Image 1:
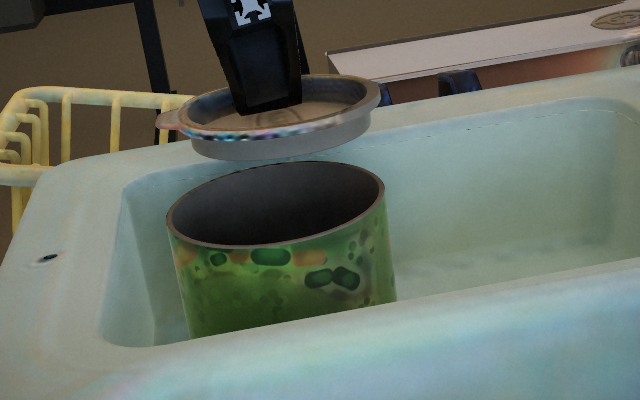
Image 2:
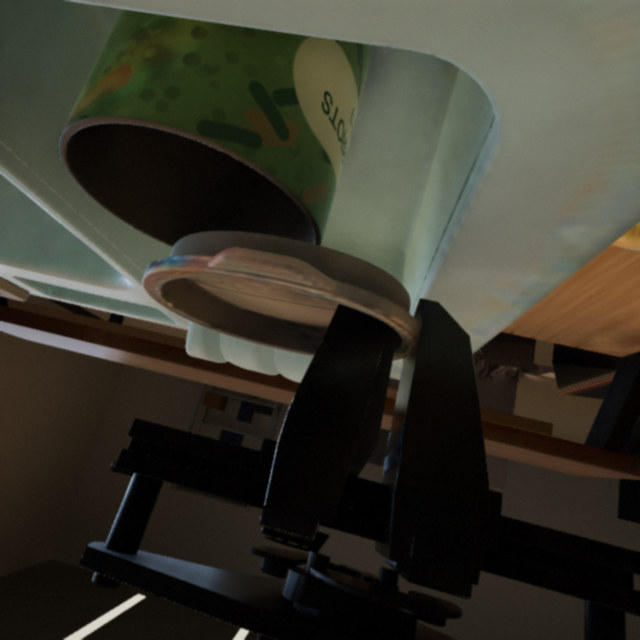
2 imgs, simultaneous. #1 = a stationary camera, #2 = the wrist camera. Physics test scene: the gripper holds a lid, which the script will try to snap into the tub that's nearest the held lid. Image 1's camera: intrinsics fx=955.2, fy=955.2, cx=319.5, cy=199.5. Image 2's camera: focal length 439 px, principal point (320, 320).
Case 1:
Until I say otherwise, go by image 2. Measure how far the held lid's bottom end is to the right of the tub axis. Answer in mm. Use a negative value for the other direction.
26.6
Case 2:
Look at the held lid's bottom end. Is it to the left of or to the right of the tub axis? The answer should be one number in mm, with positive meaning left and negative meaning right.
-26.6
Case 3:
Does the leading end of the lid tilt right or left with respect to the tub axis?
Left
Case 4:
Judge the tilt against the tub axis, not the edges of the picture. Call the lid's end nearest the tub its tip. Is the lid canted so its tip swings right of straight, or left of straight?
Left
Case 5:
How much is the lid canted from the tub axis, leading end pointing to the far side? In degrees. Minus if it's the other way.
0
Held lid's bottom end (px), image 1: (279, 131)
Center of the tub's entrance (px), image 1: (275, 199)
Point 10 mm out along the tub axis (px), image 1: (269, 166)
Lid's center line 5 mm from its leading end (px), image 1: (277, 115)
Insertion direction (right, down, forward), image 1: [0.13, 0.92, 0.37]
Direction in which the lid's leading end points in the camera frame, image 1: [0.12, 0.93, 0.34]
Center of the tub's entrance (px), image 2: (197, 213)
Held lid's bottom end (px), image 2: (291, 286)
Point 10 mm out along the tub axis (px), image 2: (183, 249)
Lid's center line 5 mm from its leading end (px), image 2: (286, 305)
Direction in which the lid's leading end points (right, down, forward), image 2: [0.21, -0.94, 0.26]
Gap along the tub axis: 11.4 mm
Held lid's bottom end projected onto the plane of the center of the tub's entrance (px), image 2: (303, 244)
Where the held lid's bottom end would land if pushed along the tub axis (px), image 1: (284, 166)
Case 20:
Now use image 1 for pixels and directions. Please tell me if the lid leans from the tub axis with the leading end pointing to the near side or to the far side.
Near side
